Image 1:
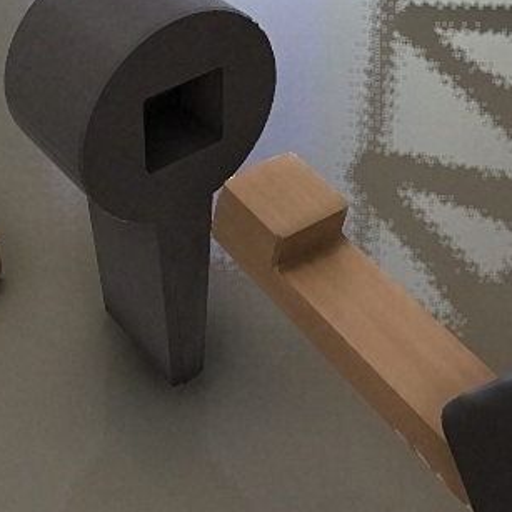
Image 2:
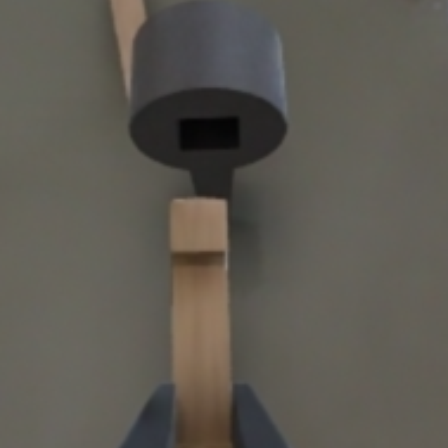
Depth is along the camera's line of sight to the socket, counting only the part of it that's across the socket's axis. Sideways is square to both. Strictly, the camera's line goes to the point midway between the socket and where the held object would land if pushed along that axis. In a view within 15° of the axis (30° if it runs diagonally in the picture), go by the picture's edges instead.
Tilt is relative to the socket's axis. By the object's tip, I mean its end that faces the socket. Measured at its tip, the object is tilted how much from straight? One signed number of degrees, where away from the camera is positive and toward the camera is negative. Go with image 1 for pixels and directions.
-6.3°

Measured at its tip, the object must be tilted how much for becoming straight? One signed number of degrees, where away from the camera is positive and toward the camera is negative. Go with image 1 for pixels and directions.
+6.3°

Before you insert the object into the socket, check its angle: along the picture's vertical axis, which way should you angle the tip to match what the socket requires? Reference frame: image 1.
Down

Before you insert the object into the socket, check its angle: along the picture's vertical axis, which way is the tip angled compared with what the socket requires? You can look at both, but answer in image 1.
Up

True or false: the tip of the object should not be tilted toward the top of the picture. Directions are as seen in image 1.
True

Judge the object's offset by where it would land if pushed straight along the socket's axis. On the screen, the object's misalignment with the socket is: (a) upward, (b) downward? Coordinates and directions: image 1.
(b) downward

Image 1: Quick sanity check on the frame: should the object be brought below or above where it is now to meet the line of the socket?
Above

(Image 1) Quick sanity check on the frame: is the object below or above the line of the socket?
Below

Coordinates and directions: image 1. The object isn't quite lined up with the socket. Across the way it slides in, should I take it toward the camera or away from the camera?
away

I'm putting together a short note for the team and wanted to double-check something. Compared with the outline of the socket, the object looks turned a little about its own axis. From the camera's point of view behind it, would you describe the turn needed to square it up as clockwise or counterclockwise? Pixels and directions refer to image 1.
Counterclockwise

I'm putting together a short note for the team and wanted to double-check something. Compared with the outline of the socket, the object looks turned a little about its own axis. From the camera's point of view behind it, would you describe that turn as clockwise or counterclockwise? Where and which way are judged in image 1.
Clockwise

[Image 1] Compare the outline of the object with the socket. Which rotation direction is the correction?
Counterclockwise
